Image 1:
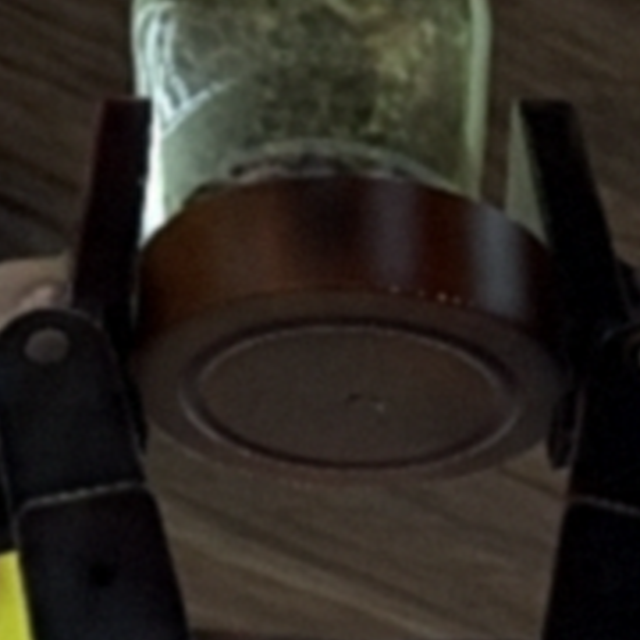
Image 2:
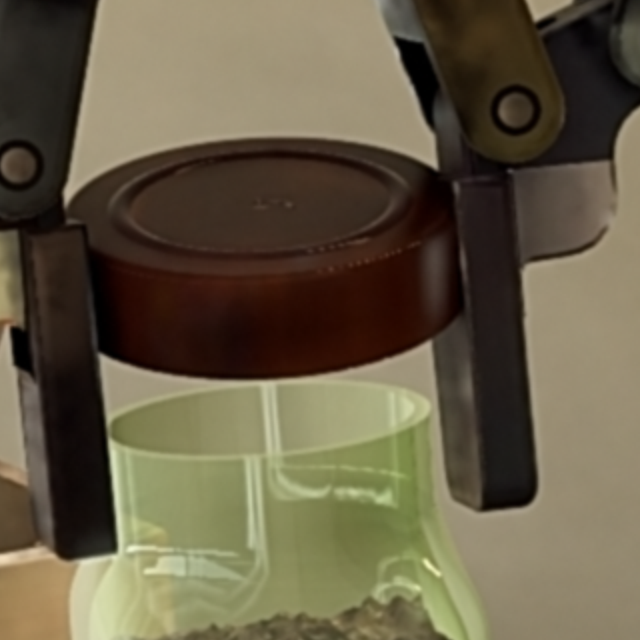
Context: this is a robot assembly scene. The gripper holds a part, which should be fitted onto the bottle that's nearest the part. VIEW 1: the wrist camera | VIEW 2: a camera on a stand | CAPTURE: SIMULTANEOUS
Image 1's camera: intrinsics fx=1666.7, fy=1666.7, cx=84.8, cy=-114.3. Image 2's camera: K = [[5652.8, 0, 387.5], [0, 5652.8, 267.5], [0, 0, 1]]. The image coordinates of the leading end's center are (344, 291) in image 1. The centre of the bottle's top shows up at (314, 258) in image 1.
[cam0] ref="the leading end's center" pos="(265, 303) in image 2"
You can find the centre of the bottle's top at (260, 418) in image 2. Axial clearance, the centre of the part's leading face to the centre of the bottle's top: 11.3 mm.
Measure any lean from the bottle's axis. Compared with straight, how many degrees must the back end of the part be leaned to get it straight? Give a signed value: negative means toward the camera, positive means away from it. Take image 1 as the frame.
-10°

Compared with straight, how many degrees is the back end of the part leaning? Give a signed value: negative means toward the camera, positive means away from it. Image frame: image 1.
+10°

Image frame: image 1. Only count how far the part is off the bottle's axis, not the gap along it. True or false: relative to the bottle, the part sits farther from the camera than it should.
False

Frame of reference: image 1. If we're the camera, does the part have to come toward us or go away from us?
away from us

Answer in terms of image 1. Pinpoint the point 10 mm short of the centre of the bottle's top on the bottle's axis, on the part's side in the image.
(316, 329)

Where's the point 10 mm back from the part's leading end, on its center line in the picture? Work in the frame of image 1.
(346, 379)

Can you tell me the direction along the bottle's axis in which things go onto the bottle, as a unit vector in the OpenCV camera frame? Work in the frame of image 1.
[0.09, -0.59, 0.80]

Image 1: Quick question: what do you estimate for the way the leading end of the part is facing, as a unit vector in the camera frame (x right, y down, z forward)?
[0.08, -0.73, 0.68]

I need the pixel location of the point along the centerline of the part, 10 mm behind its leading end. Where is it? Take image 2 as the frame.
(260, 221)

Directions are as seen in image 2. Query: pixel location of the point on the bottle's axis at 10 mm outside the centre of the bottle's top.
(253, 331)

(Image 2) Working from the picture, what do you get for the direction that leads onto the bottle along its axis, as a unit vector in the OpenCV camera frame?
[0.07, 0.98, 0.20]

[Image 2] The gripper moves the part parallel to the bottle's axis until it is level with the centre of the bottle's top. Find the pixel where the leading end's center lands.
(273, 401)

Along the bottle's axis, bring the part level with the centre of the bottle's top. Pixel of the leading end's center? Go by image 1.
(340, 211)

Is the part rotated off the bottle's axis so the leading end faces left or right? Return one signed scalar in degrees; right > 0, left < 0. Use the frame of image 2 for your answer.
-1
